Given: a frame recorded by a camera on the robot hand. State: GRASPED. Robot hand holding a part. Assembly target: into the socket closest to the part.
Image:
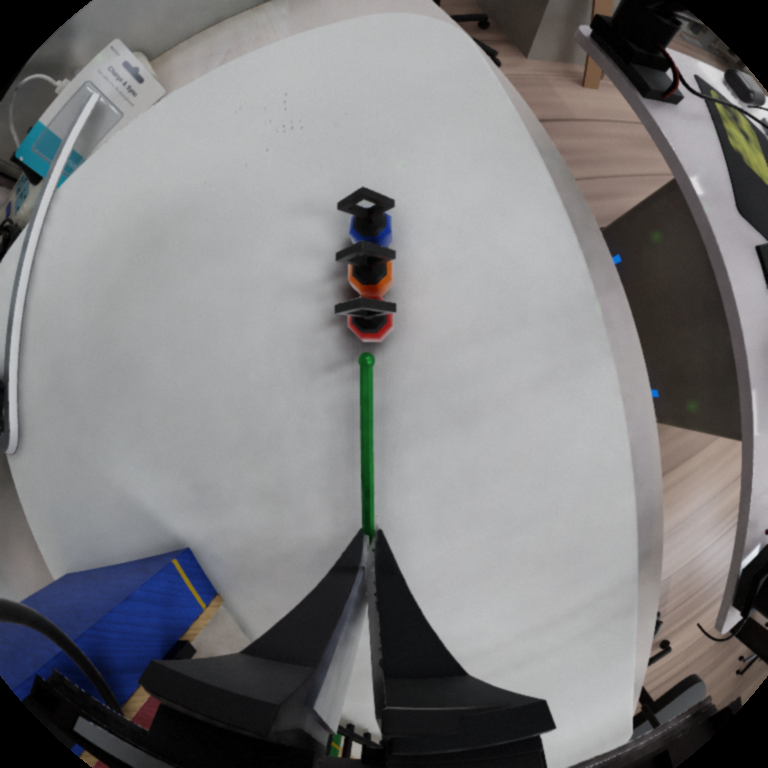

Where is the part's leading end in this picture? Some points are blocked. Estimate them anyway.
(366, 351)
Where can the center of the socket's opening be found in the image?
(365, 259)
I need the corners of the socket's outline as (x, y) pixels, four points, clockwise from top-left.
(346, 260), (363, 253), (384, 259), (367, 265)
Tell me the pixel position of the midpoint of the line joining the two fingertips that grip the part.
(370, 540)
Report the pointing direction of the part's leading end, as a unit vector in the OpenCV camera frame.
[-0.01, -1.00, 0.02]
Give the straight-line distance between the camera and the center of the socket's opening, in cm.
10.6 cm
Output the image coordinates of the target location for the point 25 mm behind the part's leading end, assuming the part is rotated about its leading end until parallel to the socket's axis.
(367, 431)
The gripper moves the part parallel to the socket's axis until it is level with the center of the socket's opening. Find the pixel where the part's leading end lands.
(366, 262)
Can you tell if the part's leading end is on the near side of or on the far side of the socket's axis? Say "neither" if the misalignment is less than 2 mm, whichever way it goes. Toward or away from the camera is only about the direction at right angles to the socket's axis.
Far side
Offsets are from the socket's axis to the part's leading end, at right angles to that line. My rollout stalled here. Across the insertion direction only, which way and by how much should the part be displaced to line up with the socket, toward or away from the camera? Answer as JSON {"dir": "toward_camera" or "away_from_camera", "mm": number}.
{"dir": "toward_camera", "mm": 3.1}
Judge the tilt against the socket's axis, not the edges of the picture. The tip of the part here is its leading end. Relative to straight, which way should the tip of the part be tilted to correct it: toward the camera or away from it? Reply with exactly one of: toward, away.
toward
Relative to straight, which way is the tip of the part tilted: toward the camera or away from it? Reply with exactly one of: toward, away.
away
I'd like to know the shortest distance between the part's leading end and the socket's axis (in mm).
3.1
